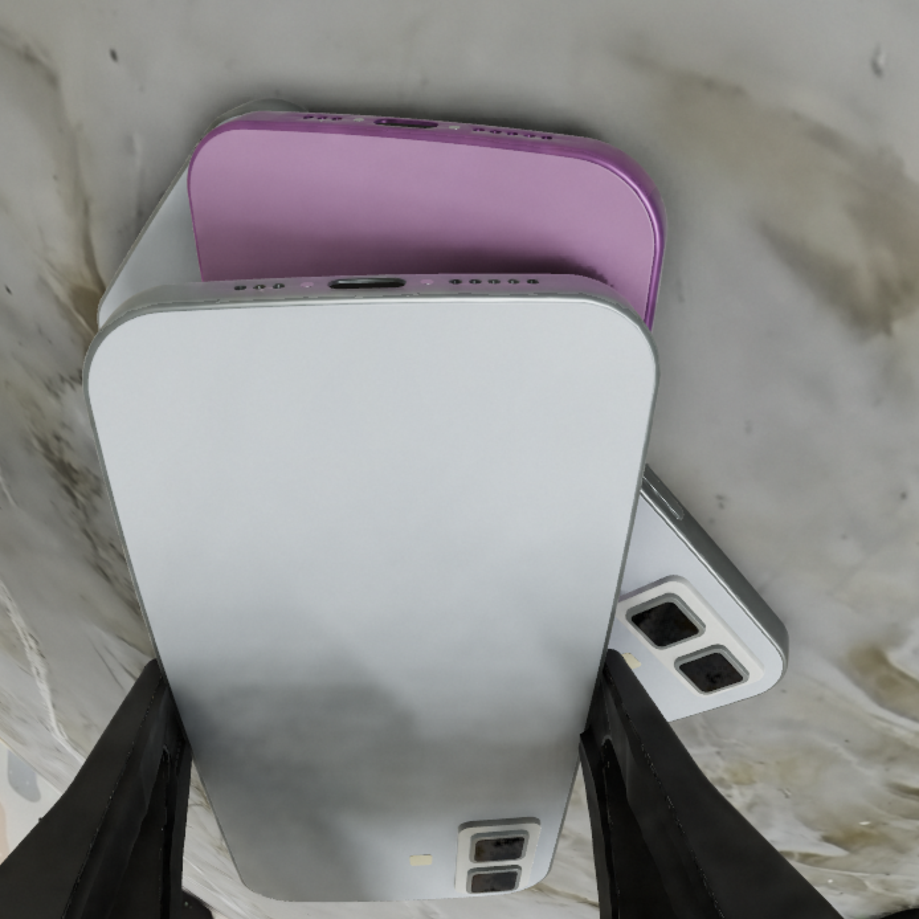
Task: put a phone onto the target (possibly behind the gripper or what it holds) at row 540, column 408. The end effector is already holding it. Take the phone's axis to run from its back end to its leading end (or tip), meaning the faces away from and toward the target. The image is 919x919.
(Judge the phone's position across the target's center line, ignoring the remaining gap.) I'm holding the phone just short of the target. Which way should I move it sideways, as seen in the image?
Left.
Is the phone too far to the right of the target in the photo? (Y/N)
Y
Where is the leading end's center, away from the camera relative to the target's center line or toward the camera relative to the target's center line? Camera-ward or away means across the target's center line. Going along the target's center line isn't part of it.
away
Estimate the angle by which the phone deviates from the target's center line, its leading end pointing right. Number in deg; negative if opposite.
-20
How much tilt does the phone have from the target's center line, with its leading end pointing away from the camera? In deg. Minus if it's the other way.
+14
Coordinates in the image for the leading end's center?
(384, 687)
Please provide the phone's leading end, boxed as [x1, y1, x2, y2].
[82, 273, 656, 876]
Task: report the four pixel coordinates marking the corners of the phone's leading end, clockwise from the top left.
(82, 287), (656, 273), (542, 866), (250, 876)
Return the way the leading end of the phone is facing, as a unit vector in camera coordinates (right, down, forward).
[-0.07, -0.54, 0.84]
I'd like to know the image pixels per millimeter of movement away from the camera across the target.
3.6
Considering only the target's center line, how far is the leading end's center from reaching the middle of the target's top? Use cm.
2.3 cm
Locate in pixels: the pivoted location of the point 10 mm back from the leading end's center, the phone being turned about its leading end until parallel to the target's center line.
(361, 733)
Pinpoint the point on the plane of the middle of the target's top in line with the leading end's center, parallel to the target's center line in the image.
(431, 592)
